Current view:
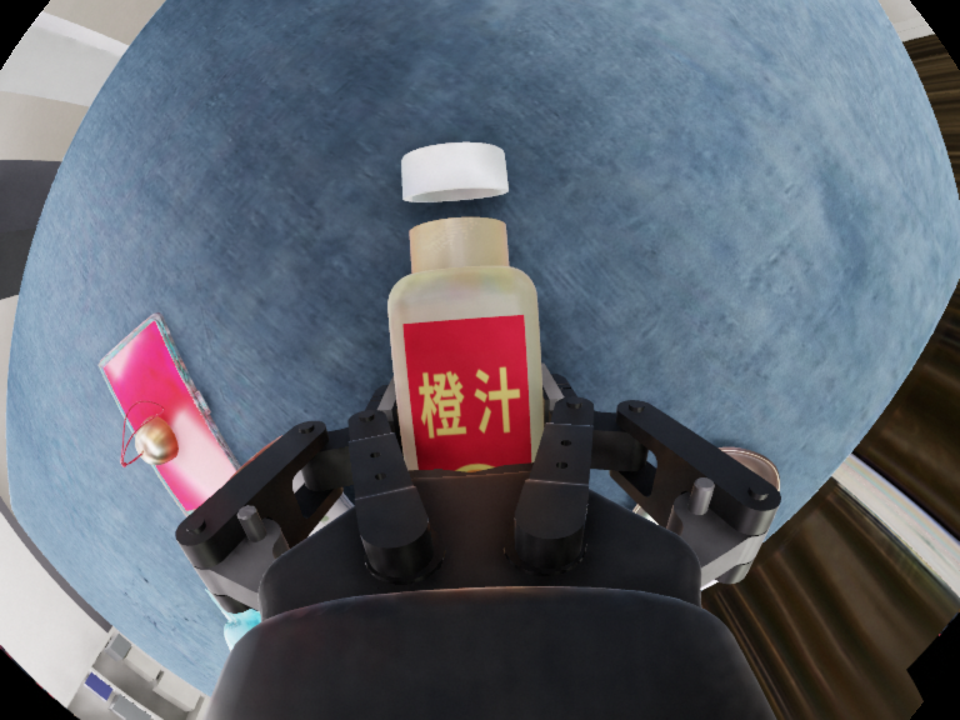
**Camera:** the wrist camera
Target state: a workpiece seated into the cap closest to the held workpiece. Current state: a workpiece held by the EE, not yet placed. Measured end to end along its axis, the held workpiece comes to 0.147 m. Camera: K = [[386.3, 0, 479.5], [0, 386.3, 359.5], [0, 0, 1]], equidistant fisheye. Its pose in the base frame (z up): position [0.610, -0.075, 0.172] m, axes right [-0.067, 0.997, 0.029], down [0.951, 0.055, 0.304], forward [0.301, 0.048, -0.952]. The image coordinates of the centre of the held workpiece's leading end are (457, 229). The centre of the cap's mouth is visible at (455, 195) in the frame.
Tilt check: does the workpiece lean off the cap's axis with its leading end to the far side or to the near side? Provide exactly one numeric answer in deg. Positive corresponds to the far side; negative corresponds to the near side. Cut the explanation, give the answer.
11.0
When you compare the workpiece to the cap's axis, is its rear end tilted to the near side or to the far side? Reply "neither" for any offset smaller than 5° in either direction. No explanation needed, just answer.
near side
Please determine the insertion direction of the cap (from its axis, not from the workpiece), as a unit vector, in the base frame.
[-0.99, -0.14, 0.00]
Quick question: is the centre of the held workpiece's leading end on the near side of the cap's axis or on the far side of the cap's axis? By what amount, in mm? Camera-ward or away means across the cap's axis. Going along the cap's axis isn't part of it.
Hard to tell from this view: probably between 10.0 mm to the near side and 7.0 mm to the far side. A closer look or another angle would help.
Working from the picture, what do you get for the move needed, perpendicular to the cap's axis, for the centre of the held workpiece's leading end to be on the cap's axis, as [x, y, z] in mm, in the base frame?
[0.0, 0.1, -5.1]
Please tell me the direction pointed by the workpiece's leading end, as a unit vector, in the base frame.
[-0.97, -0.13, -0.19]
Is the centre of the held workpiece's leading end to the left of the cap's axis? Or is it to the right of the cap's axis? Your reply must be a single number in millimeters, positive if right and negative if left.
-0.2
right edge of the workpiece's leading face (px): (505, 226)
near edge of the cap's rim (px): (455, 188)
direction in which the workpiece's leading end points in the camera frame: [-0.07, -0.99, -0.12]
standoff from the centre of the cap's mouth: 13.3 mm
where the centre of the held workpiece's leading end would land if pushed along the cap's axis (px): (455, 193)
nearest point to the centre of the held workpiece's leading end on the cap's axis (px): (458, 229)
